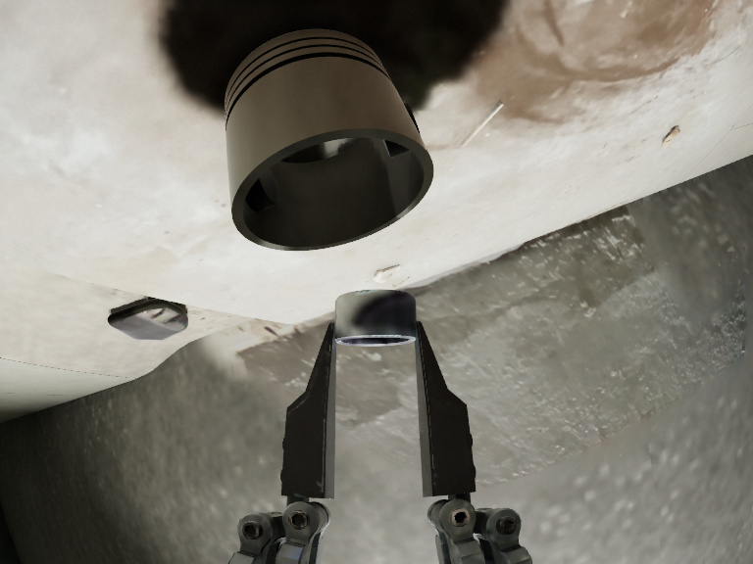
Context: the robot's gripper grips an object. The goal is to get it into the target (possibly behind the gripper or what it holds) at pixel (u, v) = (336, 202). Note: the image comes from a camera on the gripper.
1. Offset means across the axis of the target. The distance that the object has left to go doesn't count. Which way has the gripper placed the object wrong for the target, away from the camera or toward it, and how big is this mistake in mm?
Away from the camera, 34.6 mm.
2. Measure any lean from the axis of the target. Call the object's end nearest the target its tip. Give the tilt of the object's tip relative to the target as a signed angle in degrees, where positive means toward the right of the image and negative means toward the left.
+15°
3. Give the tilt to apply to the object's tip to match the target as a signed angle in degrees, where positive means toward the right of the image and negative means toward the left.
-15°
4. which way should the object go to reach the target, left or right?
left
